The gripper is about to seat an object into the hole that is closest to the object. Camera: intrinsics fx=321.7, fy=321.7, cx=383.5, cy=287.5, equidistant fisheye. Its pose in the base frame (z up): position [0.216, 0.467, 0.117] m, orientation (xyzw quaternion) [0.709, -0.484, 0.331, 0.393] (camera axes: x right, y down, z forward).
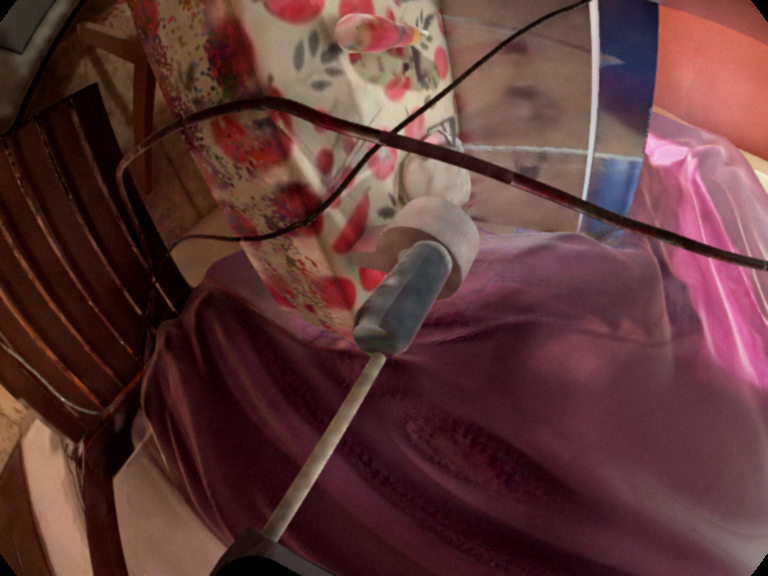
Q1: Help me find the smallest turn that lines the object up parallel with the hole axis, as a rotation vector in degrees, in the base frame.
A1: [-4, -6, 12]
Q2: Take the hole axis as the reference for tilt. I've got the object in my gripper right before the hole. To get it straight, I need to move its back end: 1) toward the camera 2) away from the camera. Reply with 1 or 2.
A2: 2
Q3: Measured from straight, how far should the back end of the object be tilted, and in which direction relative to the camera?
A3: 14°, away from the camera
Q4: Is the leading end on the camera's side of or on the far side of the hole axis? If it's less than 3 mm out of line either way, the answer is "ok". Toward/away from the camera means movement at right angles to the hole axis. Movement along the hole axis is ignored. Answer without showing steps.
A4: camera's side
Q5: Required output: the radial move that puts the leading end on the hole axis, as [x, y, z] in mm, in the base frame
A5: [-7.4, -11.4, -13.0]
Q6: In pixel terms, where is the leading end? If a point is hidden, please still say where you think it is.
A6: (432,257)
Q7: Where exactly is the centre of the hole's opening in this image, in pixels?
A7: (416,265)
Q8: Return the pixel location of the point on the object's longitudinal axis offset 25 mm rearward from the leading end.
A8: (415,284)
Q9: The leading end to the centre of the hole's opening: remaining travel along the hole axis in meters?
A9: 0.0050 m
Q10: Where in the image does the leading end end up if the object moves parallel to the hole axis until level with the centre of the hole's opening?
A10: (436,250)
